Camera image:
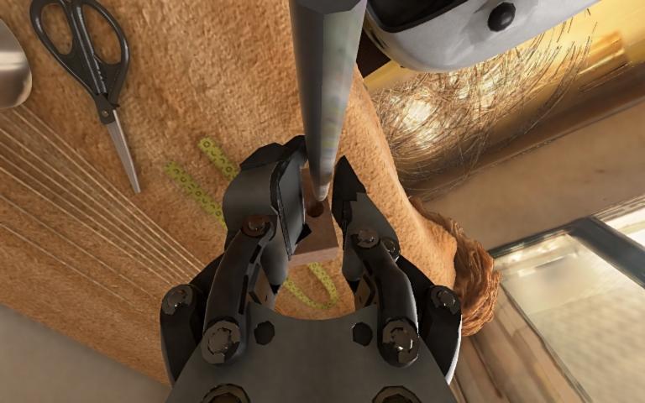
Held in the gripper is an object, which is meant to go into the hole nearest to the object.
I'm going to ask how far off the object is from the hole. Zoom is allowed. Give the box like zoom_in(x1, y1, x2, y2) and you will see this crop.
zoom_in(260, 150, 360, 250)
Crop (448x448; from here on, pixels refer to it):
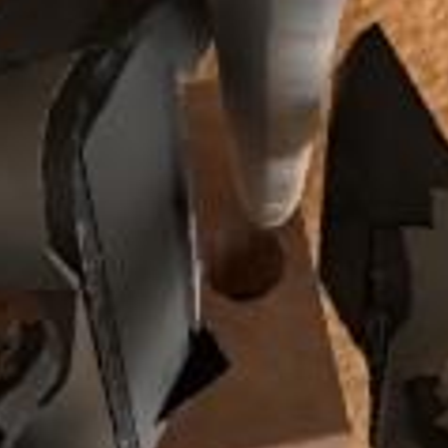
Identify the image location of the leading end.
(268, 201)
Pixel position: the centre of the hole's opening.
(243, 261)
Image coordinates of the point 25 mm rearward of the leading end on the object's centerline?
(269, 178)
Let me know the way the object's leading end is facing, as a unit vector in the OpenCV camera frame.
[-0.02, 0.13, 0.99]
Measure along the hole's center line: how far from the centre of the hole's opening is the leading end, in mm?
4 mm
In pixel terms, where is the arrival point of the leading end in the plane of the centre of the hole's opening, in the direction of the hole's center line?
(268, 210)
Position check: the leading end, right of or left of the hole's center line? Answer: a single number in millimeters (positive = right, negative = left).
+5
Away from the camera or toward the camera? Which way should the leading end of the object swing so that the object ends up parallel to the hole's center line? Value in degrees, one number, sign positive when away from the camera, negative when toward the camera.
-18
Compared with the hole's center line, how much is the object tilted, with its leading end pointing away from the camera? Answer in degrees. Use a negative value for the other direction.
+18
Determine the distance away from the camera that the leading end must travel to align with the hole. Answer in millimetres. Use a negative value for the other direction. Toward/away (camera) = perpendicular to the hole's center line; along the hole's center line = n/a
-11
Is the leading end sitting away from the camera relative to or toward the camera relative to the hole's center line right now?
away
